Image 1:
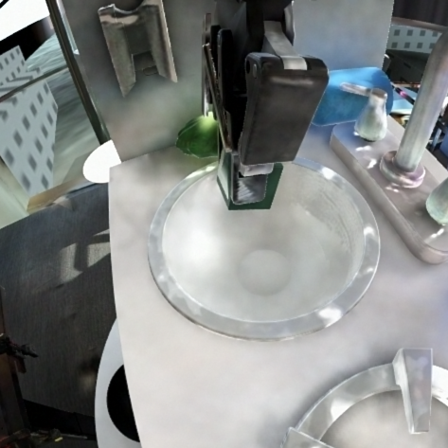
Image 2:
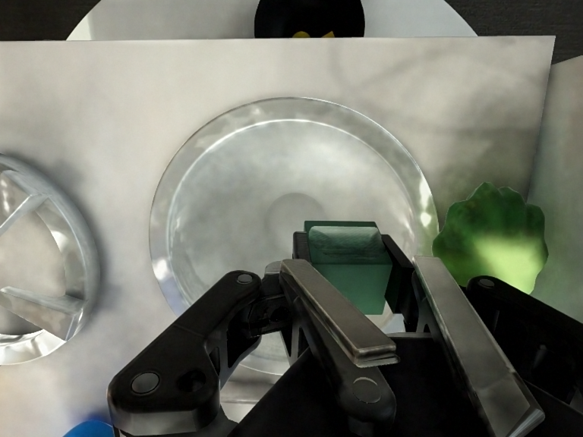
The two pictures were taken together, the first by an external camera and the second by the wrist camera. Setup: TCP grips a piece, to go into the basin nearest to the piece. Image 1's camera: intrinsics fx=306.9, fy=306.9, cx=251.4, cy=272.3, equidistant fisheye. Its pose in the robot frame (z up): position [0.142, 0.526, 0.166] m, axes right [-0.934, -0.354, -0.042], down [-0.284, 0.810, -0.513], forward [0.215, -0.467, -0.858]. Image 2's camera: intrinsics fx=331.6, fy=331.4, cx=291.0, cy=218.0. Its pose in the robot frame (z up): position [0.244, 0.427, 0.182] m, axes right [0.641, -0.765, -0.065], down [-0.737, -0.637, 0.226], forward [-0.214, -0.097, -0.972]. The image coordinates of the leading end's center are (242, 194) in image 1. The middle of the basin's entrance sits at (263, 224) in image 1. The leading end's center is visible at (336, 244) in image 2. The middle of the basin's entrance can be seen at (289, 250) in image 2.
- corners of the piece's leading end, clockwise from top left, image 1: (215, 180), (254, 180), (270, 210), (228, 211)
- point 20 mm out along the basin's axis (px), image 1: (263, 204)
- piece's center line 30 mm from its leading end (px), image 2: (345, 282)
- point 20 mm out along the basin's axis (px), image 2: (287, 263)
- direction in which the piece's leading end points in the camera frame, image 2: [-0.02, -0.50, 0.86]
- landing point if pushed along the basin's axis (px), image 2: (336, 240)
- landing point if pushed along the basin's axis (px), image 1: (242, 201)
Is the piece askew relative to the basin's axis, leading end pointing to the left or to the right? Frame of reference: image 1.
left
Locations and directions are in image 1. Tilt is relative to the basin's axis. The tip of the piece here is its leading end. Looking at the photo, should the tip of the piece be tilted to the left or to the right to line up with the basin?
To the right.
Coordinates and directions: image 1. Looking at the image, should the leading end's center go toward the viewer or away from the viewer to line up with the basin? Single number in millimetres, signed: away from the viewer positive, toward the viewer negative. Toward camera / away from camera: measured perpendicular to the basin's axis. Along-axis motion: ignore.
-23.0
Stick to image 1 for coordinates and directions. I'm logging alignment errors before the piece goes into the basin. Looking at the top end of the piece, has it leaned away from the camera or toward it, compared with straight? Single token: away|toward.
away
